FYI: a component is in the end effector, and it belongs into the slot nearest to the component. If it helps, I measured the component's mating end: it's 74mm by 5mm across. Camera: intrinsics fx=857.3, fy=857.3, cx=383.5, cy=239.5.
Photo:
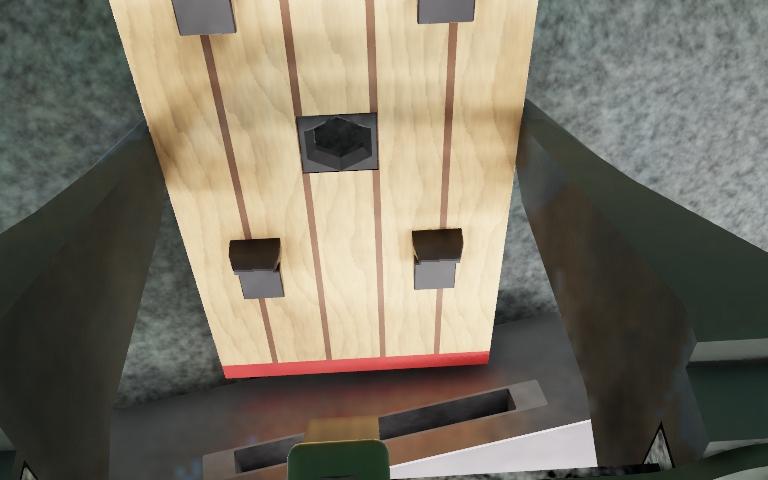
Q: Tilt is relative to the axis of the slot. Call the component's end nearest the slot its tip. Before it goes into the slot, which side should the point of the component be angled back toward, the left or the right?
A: It should be angled back toward the right.
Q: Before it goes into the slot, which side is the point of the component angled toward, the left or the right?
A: It's angled toward the left.
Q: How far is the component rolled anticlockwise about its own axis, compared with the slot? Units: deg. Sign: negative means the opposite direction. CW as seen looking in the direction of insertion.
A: -9
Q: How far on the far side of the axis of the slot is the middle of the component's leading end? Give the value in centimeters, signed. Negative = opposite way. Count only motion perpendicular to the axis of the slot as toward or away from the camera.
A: +1.98
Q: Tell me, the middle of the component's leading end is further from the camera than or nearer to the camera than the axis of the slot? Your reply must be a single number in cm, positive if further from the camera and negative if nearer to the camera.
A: +1.98
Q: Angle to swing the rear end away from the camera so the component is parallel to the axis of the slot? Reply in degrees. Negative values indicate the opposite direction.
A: +12
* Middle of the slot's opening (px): (375, 430)
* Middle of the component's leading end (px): (356, 364)
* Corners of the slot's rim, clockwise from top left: (233, 450), (508, 388), (517, 409), (235, 474)
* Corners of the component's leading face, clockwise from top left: (227, 363), (484, 349), (486, 364), (226, 379)
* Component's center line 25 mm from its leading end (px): (352, 313)
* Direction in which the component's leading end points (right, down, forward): [0.02, 0.64, 0.77]
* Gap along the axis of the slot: 0.57 cm
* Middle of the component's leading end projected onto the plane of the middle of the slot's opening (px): (359, 377)
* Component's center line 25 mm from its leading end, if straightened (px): (344, 299)
